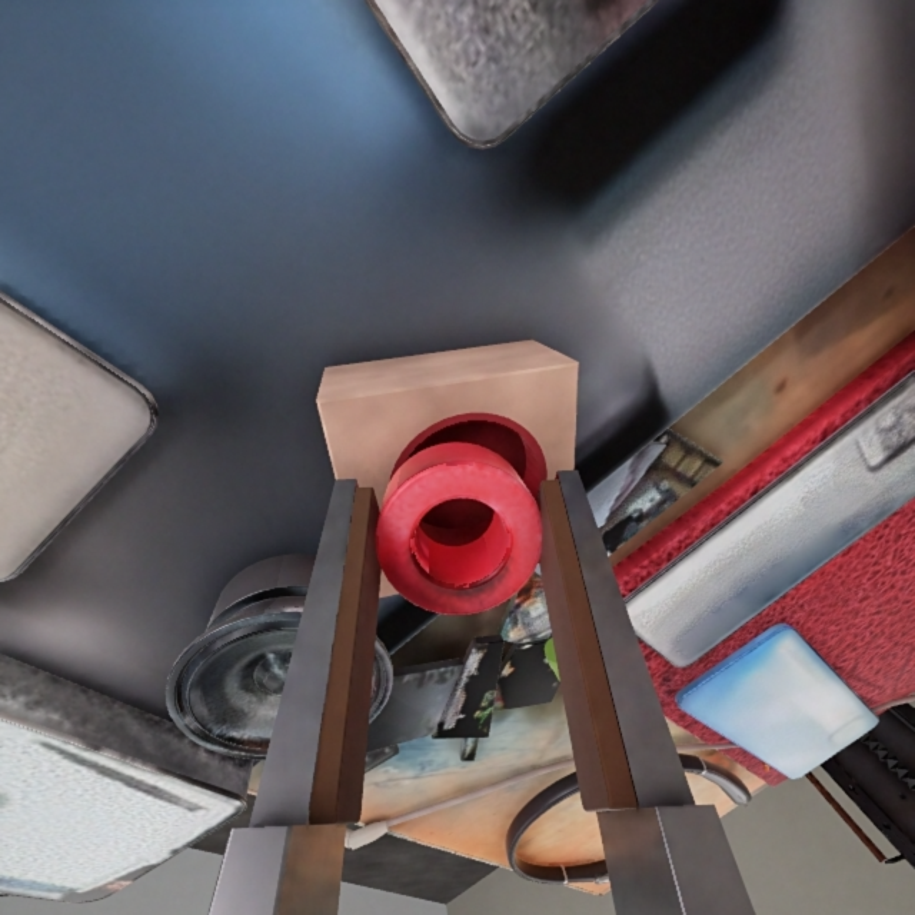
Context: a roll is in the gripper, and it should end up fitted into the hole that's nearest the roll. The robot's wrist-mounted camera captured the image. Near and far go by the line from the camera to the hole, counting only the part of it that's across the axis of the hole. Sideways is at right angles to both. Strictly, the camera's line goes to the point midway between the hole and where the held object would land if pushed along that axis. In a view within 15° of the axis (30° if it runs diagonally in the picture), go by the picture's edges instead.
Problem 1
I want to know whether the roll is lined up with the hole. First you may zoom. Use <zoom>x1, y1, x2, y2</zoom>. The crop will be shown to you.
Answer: <zoom>300, 330, 620, 650</zoom>
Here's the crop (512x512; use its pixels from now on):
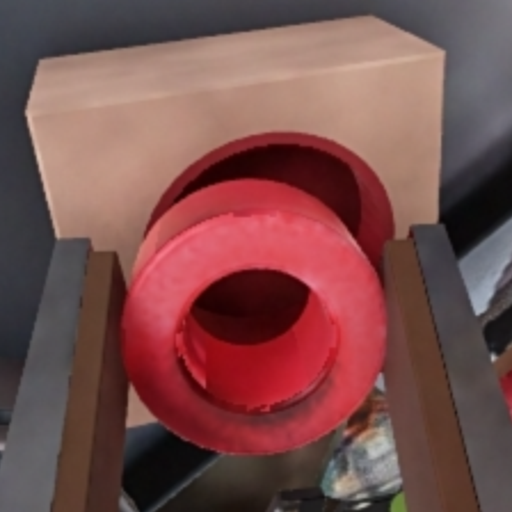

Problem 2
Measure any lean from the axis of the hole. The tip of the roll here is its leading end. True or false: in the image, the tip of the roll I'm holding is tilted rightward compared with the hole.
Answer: True

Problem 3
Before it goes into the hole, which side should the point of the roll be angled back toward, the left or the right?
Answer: It should be angled back toward the left.

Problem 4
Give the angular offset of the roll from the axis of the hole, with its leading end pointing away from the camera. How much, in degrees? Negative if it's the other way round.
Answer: 12

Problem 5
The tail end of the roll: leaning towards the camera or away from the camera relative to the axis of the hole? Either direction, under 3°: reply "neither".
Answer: Towards

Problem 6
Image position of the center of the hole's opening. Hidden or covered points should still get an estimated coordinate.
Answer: [272, 254]

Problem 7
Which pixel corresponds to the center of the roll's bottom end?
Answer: [248, 288]

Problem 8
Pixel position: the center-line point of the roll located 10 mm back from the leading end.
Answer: [253, 320]

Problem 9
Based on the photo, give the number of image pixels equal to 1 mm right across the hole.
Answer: 6.9

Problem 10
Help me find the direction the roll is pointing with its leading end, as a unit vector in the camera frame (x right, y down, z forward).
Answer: [-0.07, -0.27, 0.96]

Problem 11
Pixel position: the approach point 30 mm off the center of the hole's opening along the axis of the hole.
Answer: [339, 393]

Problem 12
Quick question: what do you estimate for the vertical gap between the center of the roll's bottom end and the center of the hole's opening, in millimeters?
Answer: 7 mm

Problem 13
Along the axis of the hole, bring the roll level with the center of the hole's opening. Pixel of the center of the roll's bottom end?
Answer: [237, 262]

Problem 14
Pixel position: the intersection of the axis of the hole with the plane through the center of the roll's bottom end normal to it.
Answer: [284, 280]

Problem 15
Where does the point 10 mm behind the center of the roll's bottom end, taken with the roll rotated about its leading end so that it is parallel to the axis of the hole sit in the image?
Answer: [264, 332]
